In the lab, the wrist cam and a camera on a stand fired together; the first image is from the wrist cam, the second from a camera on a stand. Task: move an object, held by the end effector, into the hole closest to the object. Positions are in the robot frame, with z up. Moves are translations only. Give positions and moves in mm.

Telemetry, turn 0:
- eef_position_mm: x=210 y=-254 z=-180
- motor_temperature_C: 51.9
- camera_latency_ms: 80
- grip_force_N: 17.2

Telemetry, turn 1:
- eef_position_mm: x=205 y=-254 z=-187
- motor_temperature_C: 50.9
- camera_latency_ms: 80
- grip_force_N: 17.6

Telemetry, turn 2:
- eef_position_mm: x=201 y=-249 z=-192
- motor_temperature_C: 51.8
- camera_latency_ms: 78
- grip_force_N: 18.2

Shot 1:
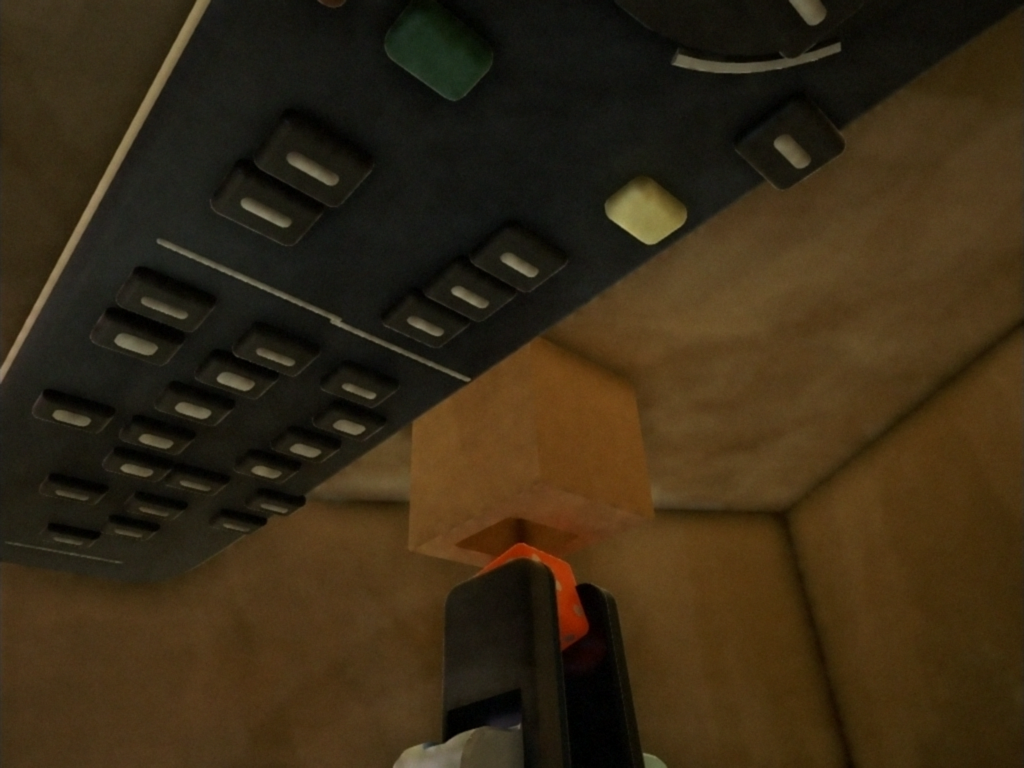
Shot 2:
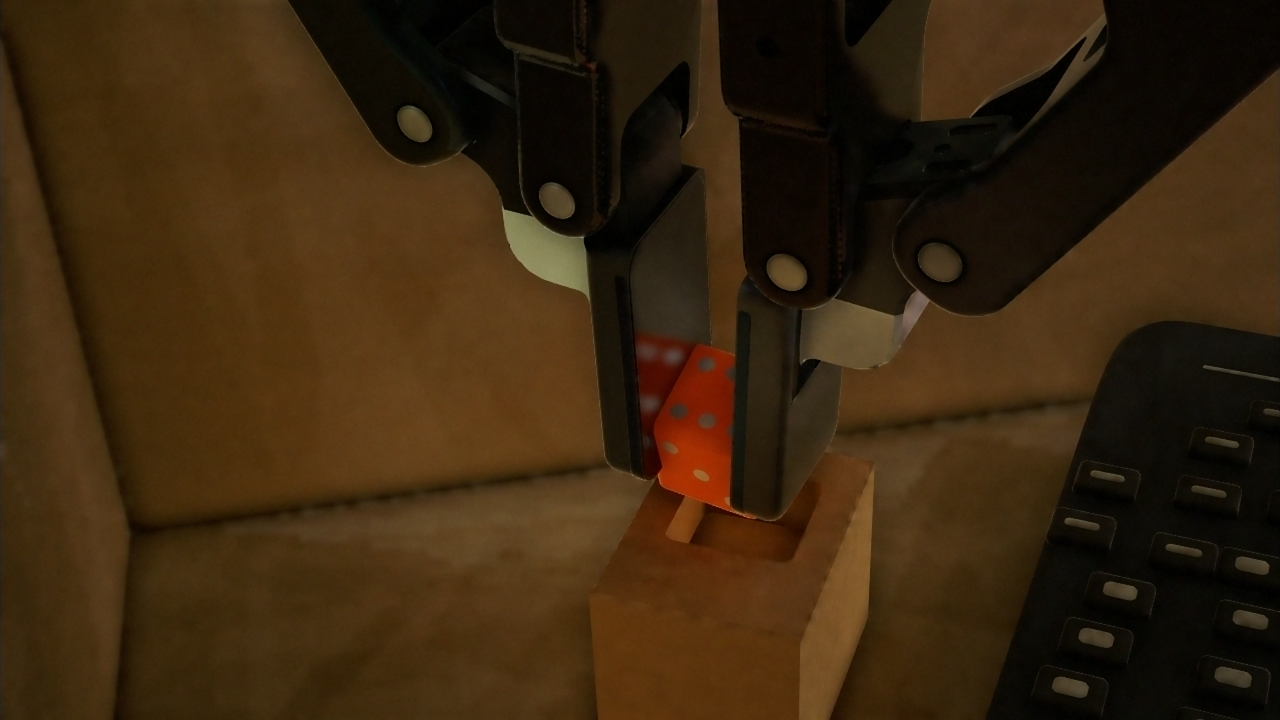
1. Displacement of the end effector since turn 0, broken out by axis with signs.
x=-9 y=5 z=-12
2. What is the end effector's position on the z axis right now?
-192
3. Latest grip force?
18.2 N
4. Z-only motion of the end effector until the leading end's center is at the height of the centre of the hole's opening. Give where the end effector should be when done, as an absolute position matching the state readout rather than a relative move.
x=201 y=-249 z=-196
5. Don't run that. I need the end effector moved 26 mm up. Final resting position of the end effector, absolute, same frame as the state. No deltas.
x=201 y=-249 z=-166
